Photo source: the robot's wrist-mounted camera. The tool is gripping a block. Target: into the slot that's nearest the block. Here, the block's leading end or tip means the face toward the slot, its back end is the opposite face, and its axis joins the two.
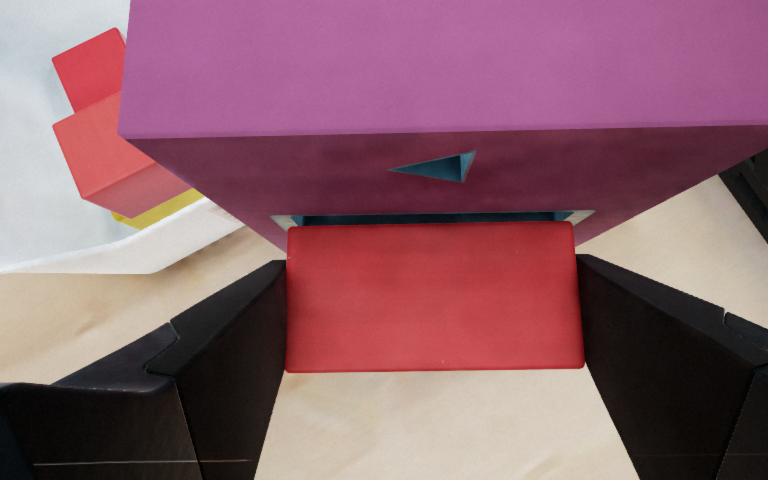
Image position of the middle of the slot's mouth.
(429, 222)
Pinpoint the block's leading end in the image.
(427, 229)
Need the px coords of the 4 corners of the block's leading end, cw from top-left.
(285, 225), (574, 219), (552, 233), (299, 238)
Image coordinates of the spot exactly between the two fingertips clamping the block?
(428, 284)
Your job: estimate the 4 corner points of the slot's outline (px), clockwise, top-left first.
(289, 216), (575, 211), (553, 227), (303, 231)
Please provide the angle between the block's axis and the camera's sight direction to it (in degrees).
78°
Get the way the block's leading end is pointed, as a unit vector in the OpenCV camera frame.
[-0.02, -0.98, 0.19]
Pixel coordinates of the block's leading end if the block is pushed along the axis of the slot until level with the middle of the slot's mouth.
(426, 220)
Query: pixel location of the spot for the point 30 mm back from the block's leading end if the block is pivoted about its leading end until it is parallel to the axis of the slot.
(430, 366)
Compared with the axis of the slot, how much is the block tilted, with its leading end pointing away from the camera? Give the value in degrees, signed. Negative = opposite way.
0
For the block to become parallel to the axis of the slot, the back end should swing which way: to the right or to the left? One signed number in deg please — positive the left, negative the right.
0
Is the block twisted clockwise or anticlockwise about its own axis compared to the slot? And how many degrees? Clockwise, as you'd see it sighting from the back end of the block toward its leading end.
clockwise, 1°
